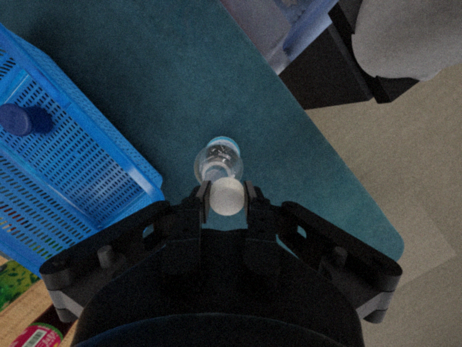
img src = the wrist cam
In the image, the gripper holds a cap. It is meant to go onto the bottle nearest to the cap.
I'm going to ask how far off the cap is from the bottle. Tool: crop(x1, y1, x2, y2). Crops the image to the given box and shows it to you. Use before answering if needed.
crop(170, 140, 270, 240)
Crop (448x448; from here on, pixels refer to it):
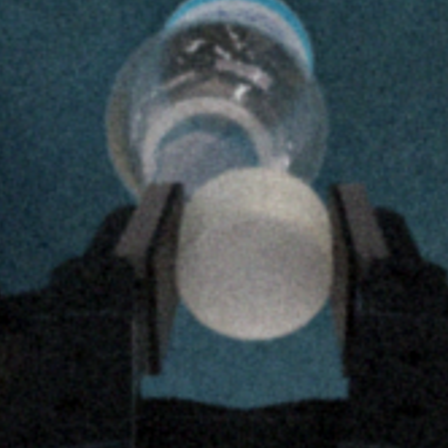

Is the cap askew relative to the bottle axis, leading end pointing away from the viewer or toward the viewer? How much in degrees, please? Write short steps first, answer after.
If it were straight, the cap would be seen about 24° from end-on
It's seen about 31° from end-on
Its tail end leans 31 - 24 = 7° away from the viewer, so its leading end points toward the viewer
Final answer: 7° toward

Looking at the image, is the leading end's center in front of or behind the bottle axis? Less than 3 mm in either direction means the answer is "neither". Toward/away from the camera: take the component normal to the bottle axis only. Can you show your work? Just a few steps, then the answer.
Leading end at (256, 233), bottle at (201, 187)
Gap along the axis ≈ 9.9 mm
Pushed straight on, it lands at (257, 214)
Its miss has a component of 18.0 px away from the viewer
Scale that way ≈ 4.29 px/mm
Offset = 18.0 / 4.29 = 4.2 mm
Final answer: Behind

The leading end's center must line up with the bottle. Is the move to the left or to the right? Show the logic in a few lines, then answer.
Leading end at (256, 233), bottle at (201, 187)
Gap along the axis ≈ 9.9 mm
Pushed straight on, it lands at (257, 214)
Its miss has a component of 59.3 px to the right
Scale that way ≈ 4.61 px/mm
Offset = 59.3 / 4.61 = 12.9 mm
Final answer: Left

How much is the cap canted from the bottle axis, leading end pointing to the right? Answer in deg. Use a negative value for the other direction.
-1

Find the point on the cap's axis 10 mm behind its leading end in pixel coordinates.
(254, 260)

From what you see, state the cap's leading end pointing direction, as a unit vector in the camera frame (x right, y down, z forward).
[0.00, -0.42, 0.91]

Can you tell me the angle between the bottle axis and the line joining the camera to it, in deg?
21

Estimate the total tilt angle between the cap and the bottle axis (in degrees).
8
